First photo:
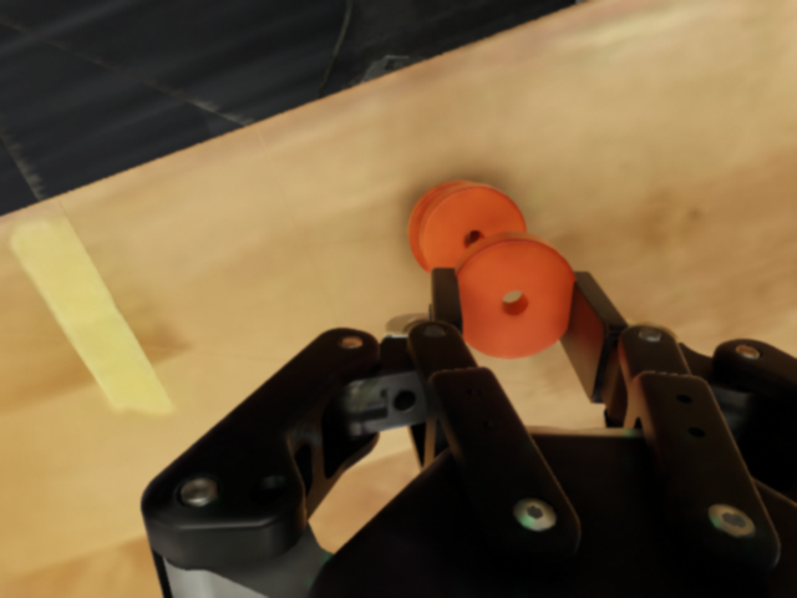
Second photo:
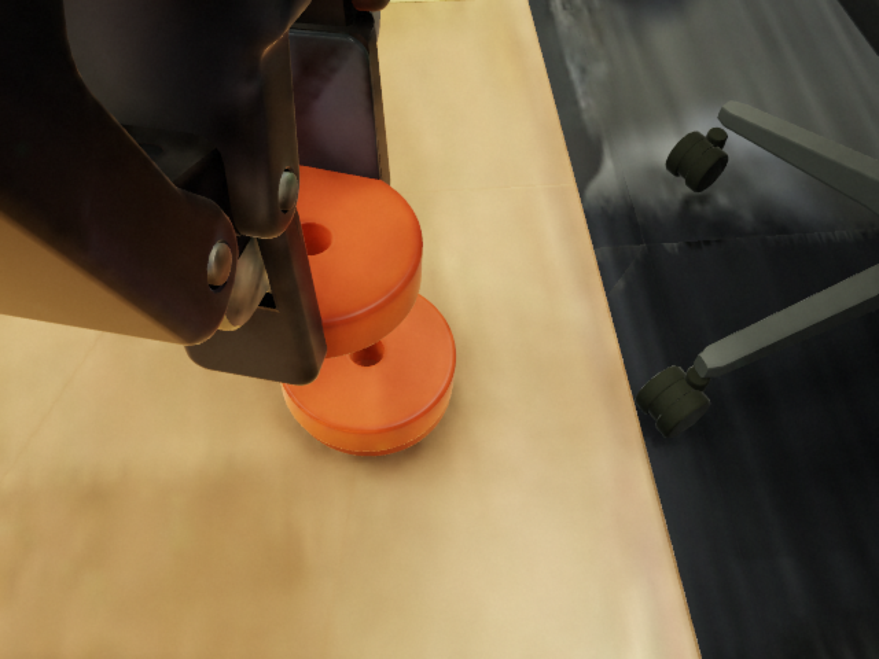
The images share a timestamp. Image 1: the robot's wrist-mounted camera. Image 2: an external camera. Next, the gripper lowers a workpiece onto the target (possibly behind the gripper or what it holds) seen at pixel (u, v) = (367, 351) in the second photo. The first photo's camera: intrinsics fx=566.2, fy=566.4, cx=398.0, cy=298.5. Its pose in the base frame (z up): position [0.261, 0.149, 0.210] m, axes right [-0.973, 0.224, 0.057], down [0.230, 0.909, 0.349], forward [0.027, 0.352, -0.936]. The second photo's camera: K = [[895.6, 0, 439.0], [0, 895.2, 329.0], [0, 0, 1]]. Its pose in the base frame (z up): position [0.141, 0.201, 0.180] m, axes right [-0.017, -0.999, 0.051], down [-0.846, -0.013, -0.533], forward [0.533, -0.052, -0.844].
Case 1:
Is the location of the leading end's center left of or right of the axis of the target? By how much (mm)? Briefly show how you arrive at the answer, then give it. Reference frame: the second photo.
Leading end at (315, 277), target at (367, 351)
Gap along the axis ≈ 30.3 mm
Pushed straight on, it lands at (325, 363)
Its miss has a component of 42.5 px left
Scale that way ≈ 4.92 px/mm
Offset = 42.5 / 4.92 = 8.6 mm
=> left, 8.6 mm
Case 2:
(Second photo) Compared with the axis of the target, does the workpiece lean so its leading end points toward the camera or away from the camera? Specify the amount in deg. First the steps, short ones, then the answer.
If it were straight, the workpiece would be seen about 36° from end-on
It's seen about 41° from end-on
Its rear end leans 41 - 36 = 5° away from the camera, so its leading end points toward the camera
=> toward, 5 degrees
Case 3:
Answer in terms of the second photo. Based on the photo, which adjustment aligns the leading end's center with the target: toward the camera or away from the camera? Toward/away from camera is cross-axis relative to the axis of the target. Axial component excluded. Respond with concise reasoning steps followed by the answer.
The second photo: leading end at (315, 277), target at (367, 351)
The first photo: leading end at (508, 289), target at (474, 240)
Let g be the gap along the axis, d the offset away from the second photo's camera, and s the offset to the right in the second photo
s ≈ -8.6 mm
In the second photo it looks 13.2 mm out along the axis: 0.51 g + 0.86 d + 0.04 s = 13.2
In the first photo it looks -0.5 mm across the axis (right is positive): -0.95 d + 0.31 s = -0.5
Solving: g = 30.4 mm, d = -2.3 mm
=> away
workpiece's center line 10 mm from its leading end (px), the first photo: (513, 302)
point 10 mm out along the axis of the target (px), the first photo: (480, 248)
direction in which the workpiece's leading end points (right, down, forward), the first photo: [0.03, -0.37, 0.93]
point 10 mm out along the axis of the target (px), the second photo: (366, 324)
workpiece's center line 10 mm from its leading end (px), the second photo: (311, 237)
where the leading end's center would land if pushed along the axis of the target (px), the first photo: (487, 260)
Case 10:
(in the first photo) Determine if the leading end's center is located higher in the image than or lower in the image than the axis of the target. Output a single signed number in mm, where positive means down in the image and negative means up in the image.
7.4
